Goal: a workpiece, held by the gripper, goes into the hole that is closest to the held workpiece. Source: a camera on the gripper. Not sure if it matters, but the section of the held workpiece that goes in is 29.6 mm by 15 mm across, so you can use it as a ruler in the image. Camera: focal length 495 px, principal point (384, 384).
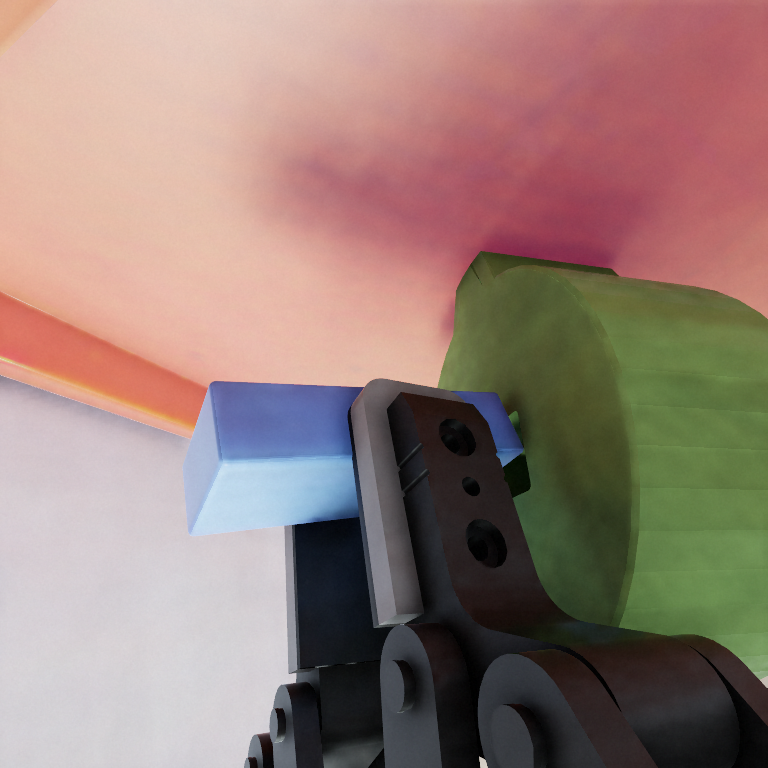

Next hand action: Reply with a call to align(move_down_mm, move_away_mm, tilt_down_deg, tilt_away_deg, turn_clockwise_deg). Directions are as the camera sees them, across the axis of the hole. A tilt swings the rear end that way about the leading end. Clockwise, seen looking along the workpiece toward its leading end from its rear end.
align(3.5, 0.3, -4, 18, 11)
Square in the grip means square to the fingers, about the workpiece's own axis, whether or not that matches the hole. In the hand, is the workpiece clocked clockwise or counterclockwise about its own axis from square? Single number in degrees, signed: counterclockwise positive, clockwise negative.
0
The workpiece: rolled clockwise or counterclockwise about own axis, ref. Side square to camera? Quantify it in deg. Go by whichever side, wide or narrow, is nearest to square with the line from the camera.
26° counterclockwise
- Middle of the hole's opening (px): (491, 468)
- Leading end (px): (474, 452)
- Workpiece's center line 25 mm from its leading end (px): (381, 456)
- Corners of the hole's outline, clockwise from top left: (462, 452), (518, 408), (531, 489), (469, 518)
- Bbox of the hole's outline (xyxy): [462, 408, 531, 518]
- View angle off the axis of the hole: 64°
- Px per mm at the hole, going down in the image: 4.4
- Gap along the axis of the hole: 4.6 mm
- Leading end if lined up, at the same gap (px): (473, 467)
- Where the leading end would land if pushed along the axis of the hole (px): (492, 452)
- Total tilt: 18°
